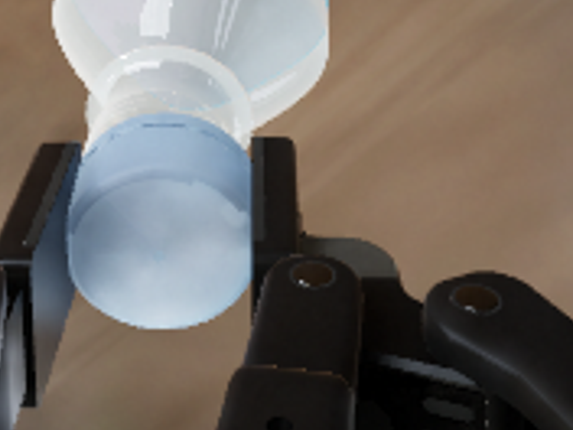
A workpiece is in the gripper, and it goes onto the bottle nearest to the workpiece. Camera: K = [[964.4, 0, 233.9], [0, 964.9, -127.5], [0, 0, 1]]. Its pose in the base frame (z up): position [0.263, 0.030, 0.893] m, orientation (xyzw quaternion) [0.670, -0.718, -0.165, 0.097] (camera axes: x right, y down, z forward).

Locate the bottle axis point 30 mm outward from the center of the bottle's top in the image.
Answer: (123, 307)

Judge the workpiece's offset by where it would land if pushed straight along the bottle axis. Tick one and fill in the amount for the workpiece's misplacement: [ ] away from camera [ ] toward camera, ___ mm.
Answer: Toward camera, 3.5 mm

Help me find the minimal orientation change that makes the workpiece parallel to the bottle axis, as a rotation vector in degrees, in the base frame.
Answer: [-5, -3, 0]

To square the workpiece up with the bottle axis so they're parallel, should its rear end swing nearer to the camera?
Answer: no

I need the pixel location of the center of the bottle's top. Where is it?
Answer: (155, 174)

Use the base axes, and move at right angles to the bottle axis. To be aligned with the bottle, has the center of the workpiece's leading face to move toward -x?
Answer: yes

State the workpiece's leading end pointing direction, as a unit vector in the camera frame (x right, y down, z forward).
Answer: [0.00, -0.31, 0.95]

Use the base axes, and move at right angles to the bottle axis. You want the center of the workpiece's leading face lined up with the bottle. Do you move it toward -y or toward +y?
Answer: +y

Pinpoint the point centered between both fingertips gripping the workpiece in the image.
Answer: (167, 193)

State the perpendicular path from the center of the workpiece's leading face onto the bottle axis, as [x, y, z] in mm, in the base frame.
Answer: [-2.6, 3.4, 0.0]

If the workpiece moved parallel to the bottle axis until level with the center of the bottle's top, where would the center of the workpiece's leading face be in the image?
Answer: (173, 162)

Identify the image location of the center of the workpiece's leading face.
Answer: (167, 190)

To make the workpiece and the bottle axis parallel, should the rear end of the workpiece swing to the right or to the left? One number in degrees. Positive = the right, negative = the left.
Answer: -4

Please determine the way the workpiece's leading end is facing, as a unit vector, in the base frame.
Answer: [-0.06, 0.08, -0.99]

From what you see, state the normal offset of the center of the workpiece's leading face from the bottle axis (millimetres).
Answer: 4.3
